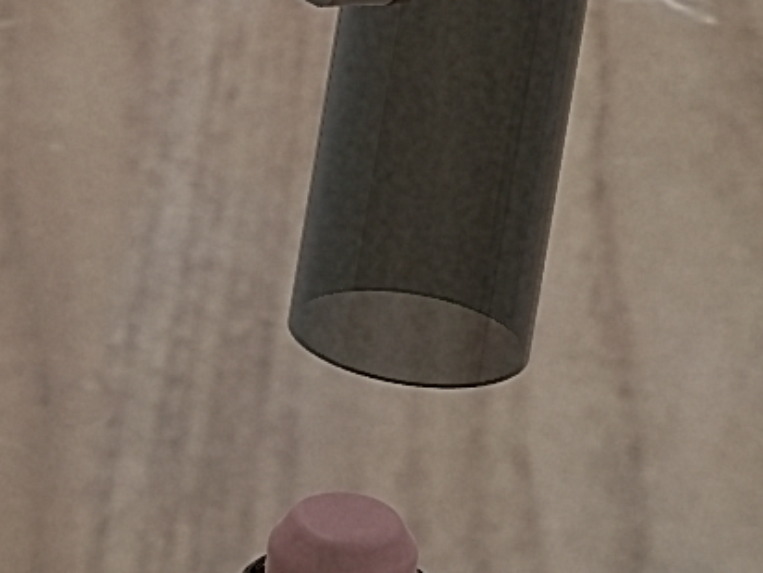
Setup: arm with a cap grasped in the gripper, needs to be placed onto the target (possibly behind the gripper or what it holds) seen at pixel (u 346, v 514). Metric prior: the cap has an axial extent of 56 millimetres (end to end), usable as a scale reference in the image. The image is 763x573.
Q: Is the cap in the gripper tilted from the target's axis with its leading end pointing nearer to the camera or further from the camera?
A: Nearer
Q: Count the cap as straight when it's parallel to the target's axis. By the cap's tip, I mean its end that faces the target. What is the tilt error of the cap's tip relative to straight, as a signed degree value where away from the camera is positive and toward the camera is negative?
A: -5.1°
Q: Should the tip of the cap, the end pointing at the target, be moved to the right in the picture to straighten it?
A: Yes
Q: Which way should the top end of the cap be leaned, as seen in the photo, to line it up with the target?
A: Left
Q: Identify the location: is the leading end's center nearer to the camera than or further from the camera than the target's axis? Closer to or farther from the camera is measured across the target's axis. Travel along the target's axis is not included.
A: Further
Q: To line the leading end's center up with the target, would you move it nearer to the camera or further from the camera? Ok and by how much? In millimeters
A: Nearer, 4 mm
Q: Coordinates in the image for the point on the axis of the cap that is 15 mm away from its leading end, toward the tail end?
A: (437, 156)
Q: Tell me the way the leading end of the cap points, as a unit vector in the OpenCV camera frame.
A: [-0.14, 0.92, 0.37]
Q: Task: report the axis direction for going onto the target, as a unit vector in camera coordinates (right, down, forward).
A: [-0.07, 0.89, 0.45]
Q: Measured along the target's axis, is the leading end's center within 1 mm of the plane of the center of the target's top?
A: No
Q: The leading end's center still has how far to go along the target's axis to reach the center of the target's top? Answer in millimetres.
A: 13 mm
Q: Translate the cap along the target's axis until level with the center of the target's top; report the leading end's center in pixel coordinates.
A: (394, 490)
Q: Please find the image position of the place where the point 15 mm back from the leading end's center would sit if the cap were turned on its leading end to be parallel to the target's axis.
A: (424, 162)
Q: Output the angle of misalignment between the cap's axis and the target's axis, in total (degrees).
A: 6.3 degrees
